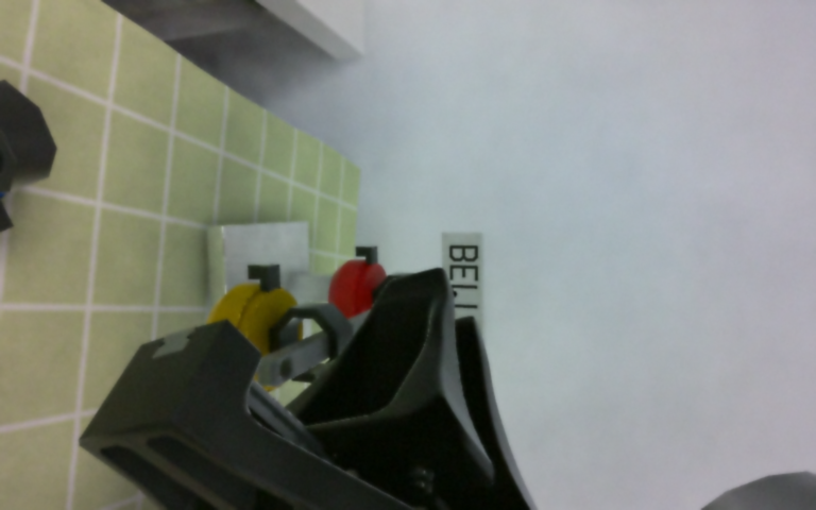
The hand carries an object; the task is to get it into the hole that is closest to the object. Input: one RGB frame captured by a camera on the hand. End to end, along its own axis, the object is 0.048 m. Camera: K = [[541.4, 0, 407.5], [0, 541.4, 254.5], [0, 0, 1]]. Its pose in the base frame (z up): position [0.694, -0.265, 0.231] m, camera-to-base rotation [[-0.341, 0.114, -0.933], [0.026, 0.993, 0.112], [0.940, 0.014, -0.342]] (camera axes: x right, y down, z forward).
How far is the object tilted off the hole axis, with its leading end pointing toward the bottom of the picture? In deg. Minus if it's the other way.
28
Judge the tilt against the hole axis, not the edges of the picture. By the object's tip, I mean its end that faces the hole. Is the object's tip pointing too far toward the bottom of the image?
Yes
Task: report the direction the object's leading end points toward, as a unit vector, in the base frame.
[0.17, 0.44, -0.88]
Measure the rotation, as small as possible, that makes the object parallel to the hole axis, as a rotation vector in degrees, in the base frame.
[-26, 10, 0]
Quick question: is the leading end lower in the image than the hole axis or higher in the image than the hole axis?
lower
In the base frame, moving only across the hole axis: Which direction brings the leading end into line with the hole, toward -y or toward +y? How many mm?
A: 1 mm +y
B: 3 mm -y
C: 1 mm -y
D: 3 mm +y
B
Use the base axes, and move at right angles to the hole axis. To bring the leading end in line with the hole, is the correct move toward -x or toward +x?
+x
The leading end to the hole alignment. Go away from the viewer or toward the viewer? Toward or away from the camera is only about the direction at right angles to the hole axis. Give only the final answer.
toward
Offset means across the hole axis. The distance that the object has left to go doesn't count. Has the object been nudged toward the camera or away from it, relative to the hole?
Away from it
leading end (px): (316, 376)
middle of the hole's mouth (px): (286, 368)
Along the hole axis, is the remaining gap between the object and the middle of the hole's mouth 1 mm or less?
no
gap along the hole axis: 10 mm
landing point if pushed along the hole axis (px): (290, 373)
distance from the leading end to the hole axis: 4 mm
